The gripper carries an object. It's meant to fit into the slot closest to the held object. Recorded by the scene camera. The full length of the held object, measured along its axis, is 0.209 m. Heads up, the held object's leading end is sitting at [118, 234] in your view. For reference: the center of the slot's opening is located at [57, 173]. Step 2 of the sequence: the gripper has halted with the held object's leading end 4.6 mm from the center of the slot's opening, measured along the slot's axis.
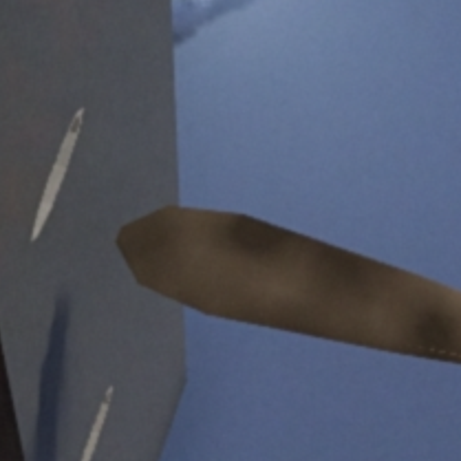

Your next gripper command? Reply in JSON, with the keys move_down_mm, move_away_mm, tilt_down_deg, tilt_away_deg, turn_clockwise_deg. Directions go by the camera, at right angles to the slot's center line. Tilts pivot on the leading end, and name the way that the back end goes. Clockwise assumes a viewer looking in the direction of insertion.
{"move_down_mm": -3.5, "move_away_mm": -7.1, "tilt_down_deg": 0, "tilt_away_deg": 1, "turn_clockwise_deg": 0}
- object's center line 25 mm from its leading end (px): [420, 316]
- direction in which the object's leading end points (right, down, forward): [-0.93, -0.26, 0.25]
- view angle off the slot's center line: 78°
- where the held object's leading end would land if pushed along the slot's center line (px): [64, 220]
